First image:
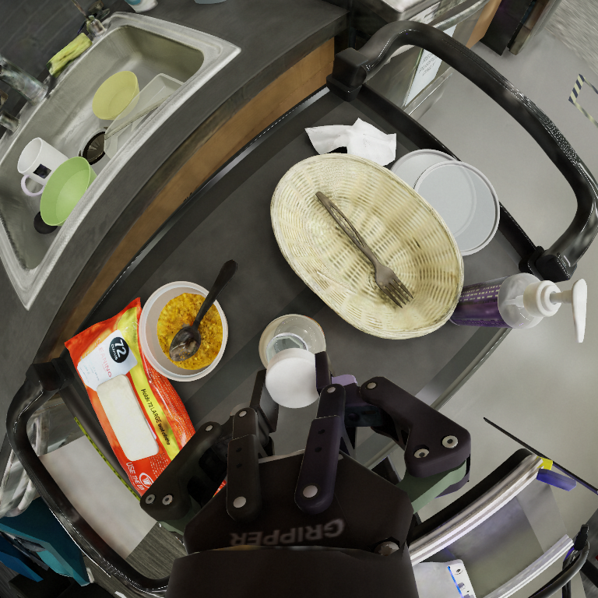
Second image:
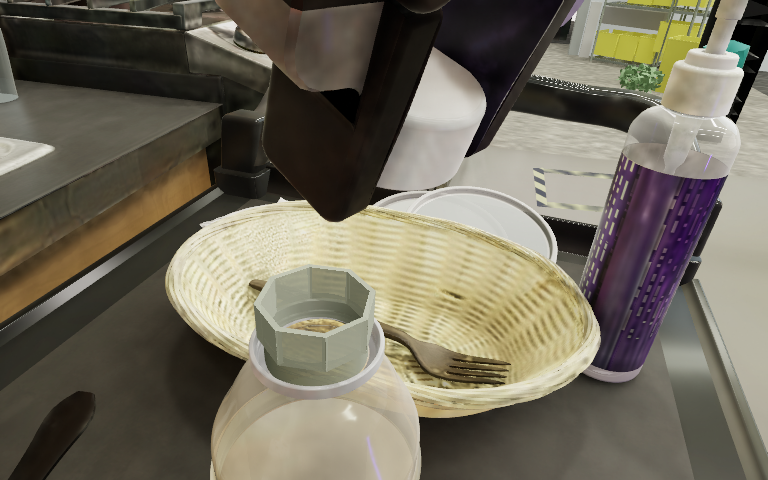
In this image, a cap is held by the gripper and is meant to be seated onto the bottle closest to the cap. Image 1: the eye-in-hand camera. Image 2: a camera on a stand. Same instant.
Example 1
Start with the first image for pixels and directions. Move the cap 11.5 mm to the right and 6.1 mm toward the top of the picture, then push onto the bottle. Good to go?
No. That move goes the wrong way. Tilt the cap's rear end 6° to the left and 18° toward the top of the picture, pivoting on its leading end. Move the cap 11.5 mm to the left and 6.1 mm toward the top of the picture. Then slide it straight on.
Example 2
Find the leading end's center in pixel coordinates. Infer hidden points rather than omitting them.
(294, 373)
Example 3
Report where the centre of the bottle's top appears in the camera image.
(284, 354)
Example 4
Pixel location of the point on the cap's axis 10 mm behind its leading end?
(294, 381)
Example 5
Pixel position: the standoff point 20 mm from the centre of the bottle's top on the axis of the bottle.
(280, 358)
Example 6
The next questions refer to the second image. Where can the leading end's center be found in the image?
(378, 133)
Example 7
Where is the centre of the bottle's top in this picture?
(316, 296)
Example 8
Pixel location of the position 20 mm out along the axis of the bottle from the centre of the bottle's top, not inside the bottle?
(313, 222)
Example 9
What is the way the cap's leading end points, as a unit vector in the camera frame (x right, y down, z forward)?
[-0.28, 0.69, 0.67]
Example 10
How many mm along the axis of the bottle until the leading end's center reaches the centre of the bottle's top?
40.4 mm
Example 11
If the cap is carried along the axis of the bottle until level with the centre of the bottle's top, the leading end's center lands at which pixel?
(371, 298)
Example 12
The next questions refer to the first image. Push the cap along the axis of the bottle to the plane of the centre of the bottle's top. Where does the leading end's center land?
(300, 363)
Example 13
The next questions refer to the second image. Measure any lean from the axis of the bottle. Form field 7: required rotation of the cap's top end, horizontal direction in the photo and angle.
Left, 12°
